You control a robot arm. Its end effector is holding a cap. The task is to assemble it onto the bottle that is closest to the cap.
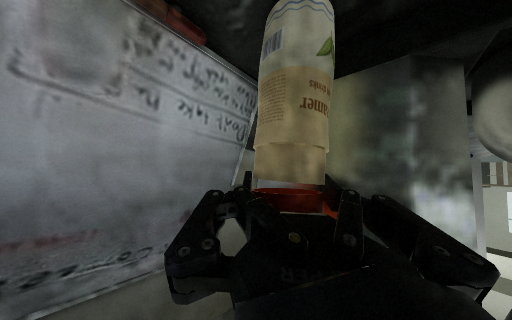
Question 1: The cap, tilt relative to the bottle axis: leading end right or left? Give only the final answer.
left
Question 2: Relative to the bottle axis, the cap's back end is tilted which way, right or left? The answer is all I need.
right
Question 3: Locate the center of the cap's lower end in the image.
x=285, y=190
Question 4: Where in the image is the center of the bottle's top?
x=286, y=180
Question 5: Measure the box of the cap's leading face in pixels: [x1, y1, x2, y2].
[250, 187, 323, 194]
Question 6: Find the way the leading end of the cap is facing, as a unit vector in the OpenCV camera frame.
[0.02, -0.99, 0.11]
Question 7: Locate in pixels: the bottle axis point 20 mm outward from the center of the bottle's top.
x=285, y=201
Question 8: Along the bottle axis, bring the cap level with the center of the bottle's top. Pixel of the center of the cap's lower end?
x=286, y=180
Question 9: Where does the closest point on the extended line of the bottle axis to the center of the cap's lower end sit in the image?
x=285, y=191
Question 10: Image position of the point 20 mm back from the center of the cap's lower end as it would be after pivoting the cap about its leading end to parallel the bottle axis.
x=284, y=209
